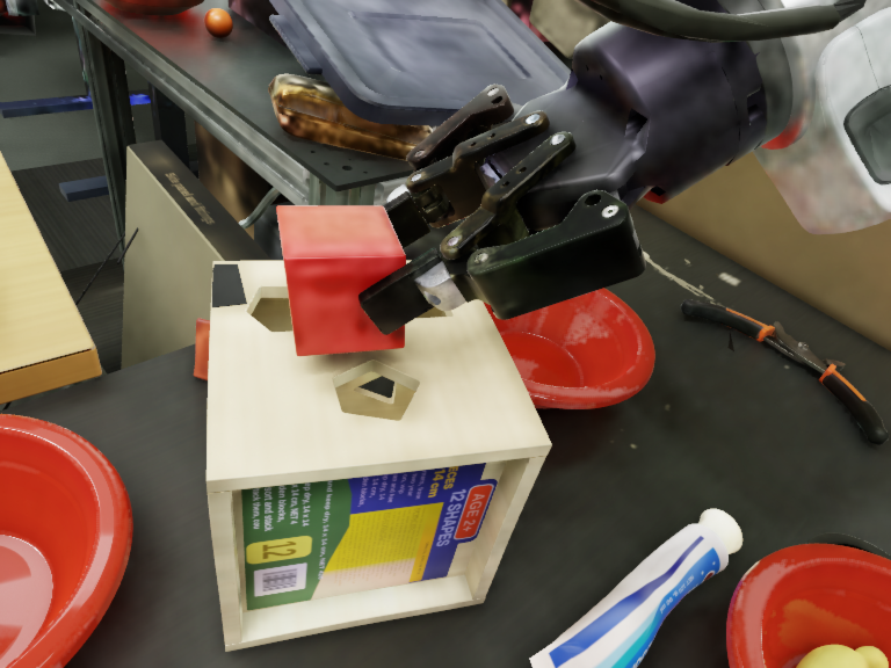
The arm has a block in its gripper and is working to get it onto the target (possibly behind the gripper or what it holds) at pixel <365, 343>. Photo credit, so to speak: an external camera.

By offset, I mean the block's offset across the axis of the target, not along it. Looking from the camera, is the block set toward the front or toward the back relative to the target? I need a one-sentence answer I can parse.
It is set toward the front.
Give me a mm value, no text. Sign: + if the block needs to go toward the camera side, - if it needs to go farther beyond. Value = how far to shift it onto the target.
-2.5
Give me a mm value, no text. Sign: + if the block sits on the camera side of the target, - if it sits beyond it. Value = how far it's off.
2.5
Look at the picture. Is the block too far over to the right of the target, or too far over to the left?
left
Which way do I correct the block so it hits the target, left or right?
right
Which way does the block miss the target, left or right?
left
